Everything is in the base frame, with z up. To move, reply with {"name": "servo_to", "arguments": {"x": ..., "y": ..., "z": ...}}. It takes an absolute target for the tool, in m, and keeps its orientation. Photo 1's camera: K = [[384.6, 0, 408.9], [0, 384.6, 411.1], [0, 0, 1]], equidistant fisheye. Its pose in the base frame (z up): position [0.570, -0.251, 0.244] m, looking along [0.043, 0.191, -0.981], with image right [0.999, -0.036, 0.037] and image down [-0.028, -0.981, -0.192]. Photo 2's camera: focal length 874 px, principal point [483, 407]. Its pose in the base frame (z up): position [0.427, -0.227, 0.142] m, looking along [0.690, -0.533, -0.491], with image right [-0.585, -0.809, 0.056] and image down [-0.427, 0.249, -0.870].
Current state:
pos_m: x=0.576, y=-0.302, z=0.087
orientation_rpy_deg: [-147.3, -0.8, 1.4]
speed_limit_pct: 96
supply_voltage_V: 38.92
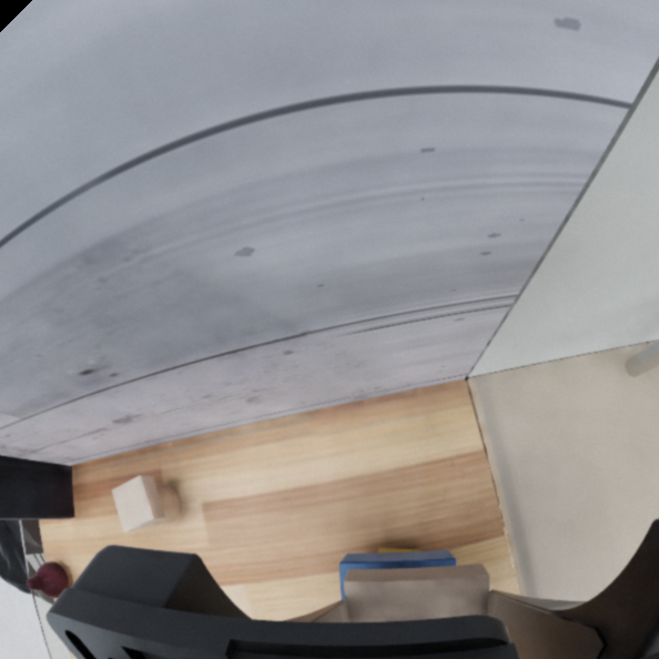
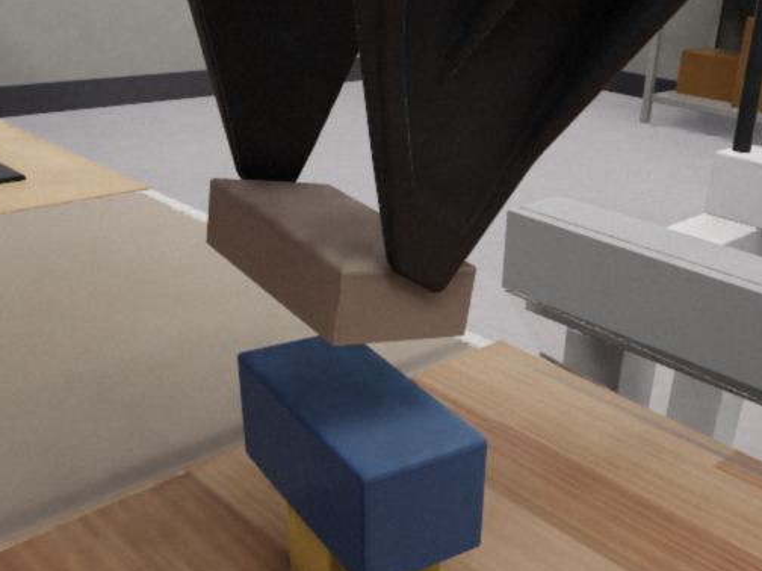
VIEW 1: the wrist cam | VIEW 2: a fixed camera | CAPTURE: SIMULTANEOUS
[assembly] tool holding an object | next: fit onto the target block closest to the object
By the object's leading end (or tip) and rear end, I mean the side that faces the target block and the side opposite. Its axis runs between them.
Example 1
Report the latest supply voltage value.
38.92 V
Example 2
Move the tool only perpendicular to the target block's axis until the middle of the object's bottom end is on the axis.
{"name": "servo_to", "arguments": {"x": 0.568, "y": -0.304, "z": 0.087}}
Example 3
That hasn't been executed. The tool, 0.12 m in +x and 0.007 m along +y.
{"name": "servo_to", "arguments": {"x": 0.696, "y": -0.295, "z": 0.087}}
